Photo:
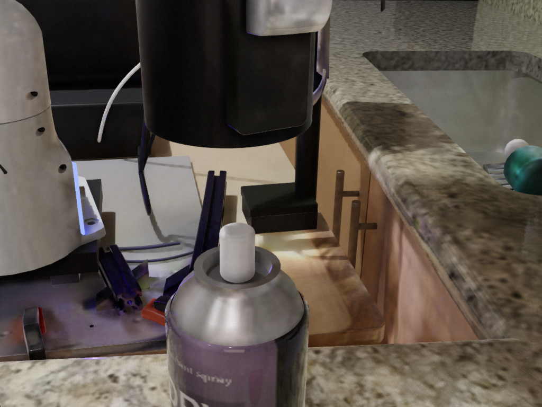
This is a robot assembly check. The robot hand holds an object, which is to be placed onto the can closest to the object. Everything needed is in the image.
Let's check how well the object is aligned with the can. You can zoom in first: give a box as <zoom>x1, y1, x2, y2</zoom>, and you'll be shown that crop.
<zoom>110, 20, 350, 260</zoom>
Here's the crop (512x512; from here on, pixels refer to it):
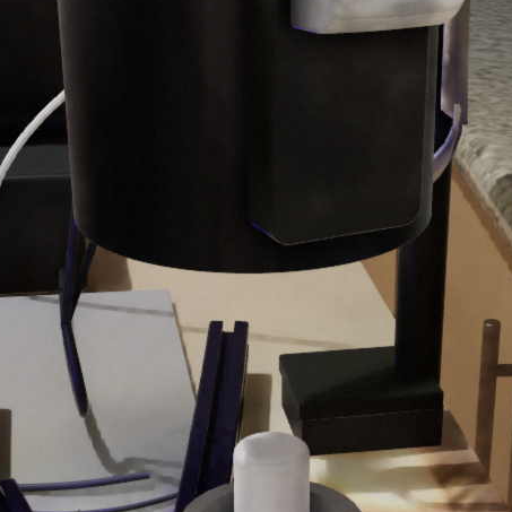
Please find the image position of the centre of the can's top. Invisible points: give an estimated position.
(271, 445)
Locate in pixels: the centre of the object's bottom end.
(254, 210)
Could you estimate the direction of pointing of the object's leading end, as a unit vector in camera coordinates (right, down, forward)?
[-0.02, 0.90, 0.44]
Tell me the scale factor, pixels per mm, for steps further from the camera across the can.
3.0
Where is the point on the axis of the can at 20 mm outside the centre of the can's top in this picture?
(271, 328)
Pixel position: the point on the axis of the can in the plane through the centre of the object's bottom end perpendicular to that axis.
(270, 212)
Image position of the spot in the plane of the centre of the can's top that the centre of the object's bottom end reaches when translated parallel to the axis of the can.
(256, 443)
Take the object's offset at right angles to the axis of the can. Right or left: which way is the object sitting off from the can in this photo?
left
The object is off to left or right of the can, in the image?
Left
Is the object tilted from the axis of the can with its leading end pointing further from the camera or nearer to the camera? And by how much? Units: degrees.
0°
